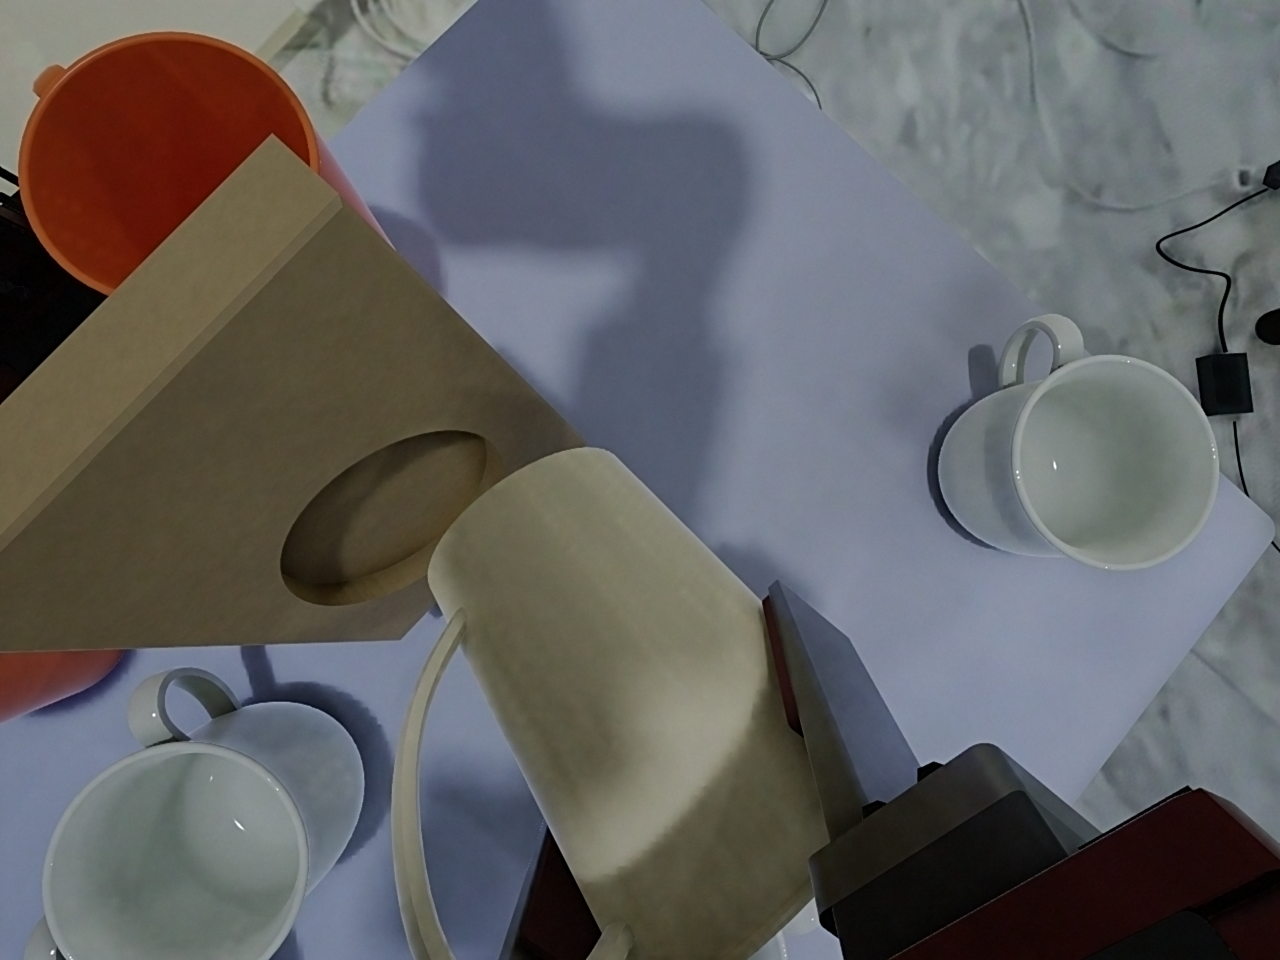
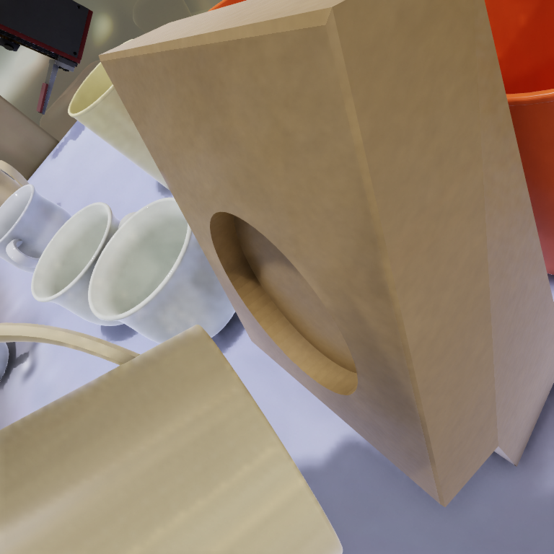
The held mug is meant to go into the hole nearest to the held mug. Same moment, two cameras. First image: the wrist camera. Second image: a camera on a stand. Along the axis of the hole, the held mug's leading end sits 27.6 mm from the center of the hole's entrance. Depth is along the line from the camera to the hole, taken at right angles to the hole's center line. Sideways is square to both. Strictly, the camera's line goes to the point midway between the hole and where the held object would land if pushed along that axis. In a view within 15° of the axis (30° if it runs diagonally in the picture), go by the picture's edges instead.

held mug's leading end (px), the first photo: [533, 527]
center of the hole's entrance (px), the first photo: [407, 522]
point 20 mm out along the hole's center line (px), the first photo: [443, 566]
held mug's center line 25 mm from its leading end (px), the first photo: [578, 589]
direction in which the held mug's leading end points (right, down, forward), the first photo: [-0.61, -0.69, 0.38]
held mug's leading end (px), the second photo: [264, 429]
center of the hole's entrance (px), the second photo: [276, 306]
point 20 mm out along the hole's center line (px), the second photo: [227, 345]
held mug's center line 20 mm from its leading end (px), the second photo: [200, 475]
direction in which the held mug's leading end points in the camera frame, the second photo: [0.82, -0.51, 0.26]
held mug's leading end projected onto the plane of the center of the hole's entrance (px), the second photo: [336, 365]
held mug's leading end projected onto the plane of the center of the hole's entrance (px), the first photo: [481, 471]

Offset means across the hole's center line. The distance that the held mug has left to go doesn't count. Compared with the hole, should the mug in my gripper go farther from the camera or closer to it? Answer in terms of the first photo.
It should go closer to the camera.

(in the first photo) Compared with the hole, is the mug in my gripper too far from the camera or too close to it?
It's too far from the camera.

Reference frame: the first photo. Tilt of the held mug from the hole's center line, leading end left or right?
right

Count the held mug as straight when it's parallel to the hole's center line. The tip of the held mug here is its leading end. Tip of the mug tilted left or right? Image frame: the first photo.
Right

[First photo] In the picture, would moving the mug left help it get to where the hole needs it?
Yes

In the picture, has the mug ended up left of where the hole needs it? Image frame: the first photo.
No

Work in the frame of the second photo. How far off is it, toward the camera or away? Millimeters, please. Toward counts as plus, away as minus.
+10 mm

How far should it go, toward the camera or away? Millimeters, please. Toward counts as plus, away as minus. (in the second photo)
-10 mm

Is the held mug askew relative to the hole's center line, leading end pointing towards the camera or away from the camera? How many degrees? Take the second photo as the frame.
3° towards

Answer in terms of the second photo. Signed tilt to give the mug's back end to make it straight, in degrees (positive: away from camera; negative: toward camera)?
-3°
